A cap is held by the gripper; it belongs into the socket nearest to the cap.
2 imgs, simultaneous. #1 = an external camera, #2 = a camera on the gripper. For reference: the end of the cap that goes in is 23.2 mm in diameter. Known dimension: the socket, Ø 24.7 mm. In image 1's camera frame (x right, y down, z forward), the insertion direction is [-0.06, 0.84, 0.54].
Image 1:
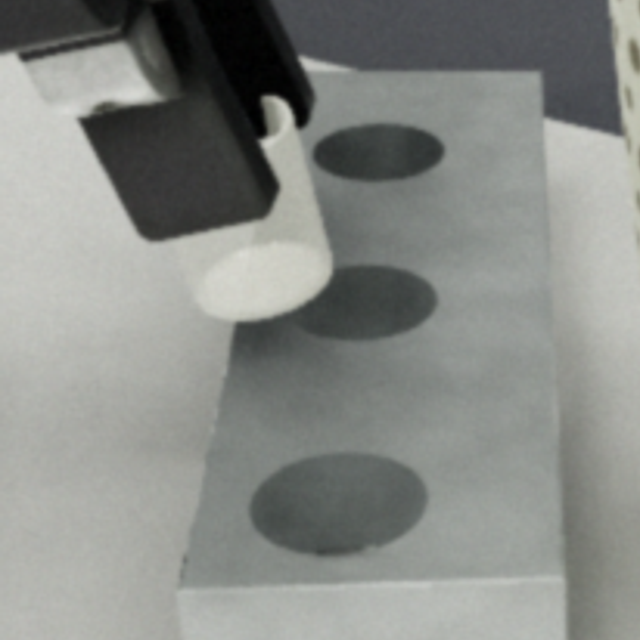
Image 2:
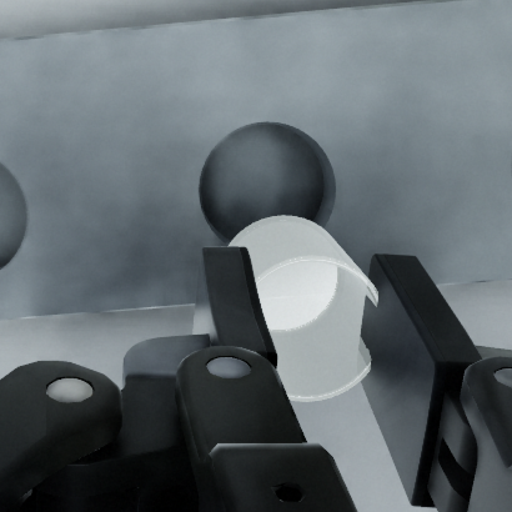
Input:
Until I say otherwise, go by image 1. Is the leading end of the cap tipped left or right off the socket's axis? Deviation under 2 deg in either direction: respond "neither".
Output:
Right
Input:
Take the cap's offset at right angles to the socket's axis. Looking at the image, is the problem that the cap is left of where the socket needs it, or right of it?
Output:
It's left of it.
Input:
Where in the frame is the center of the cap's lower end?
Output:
(265, 282)
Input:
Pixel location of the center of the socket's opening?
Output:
(361, 301)
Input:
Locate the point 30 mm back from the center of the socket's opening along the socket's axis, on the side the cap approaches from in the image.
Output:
(350, 138)
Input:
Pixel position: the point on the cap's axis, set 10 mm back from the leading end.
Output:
(248, 232)
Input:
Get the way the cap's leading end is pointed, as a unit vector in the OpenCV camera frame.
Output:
[0.11, 0.79, 0.60]
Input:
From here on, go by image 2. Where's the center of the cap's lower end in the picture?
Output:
(280, 275)
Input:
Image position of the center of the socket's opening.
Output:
(267, 190)
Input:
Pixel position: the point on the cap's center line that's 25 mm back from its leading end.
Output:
(305, 322)
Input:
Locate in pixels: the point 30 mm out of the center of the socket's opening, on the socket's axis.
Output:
(281, 199)
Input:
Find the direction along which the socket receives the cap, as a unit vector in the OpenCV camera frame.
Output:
[0.03, -0.07, 1.00]
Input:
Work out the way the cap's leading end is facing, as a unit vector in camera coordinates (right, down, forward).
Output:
[-0.04, -0.24, 0.97]
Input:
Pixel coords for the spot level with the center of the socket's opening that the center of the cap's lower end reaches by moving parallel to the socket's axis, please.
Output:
(278, 272)
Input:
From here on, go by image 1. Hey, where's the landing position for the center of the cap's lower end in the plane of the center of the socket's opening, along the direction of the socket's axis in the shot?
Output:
(267, 306)
